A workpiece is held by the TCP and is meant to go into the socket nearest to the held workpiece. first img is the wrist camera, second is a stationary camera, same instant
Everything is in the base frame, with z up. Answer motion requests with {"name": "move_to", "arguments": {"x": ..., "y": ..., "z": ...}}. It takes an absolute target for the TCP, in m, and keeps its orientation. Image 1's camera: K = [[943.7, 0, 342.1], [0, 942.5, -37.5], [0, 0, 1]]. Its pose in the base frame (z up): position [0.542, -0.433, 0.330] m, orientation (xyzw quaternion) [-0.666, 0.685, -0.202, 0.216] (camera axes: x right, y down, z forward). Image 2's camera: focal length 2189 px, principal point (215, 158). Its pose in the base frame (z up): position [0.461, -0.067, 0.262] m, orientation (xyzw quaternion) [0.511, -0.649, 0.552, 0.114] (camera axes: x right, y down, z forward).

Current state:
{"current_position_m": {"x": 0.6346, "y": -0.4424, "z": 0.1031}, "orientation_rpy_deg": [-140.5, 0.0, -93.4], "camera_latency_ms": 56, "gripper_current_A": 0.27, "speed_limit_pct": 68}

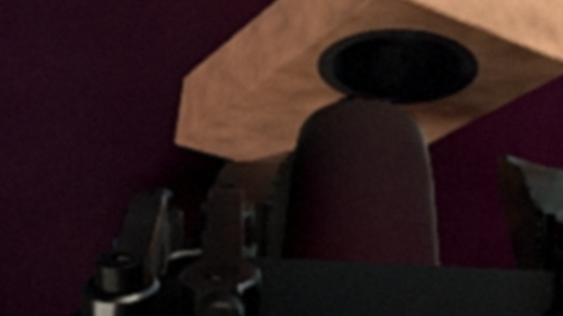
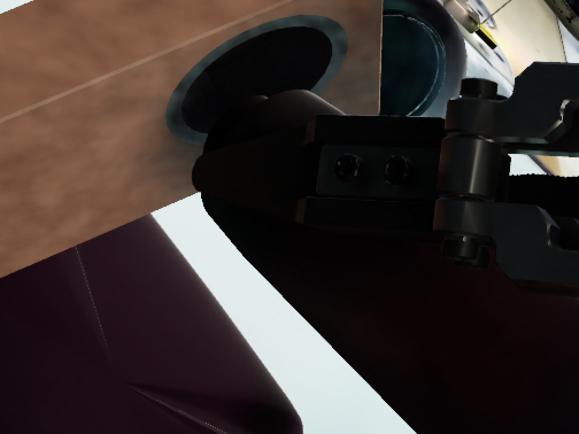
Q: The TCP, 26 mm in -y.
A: {"name": "move_to", "arguments": {"x": 0.6346, "y": -0.4684, "z": 0.1031}}
